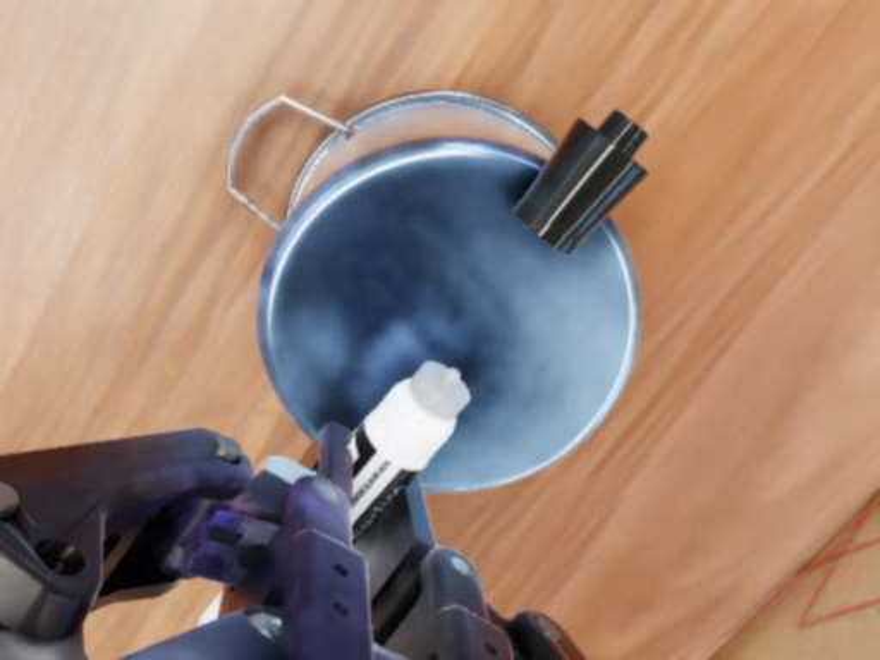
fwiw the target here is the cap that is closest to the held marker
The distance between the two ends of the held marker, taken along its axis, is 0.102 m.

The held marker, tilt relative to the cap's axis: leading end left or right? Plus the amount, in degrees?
right, 1°
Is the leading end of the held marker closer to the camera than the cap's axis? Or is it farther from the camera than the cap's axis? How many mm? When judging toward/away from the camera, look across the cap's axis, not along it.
Can't tell exactly from this view: somewhere between 9.0 mm closer and 3.0 mm farther. I'd look again from closer, or from another side.
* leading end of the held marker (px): [457, 370]
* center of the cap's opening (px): [541, 233]
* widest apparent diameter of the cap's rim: 67 px
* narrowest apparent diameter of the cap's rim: 9 px
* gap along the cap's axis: 33.6 mm
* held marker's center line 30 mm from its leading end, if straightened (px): [377, 466]
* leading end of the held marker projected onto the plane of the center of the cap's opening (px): [556, 249]
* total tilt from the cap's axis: 5°
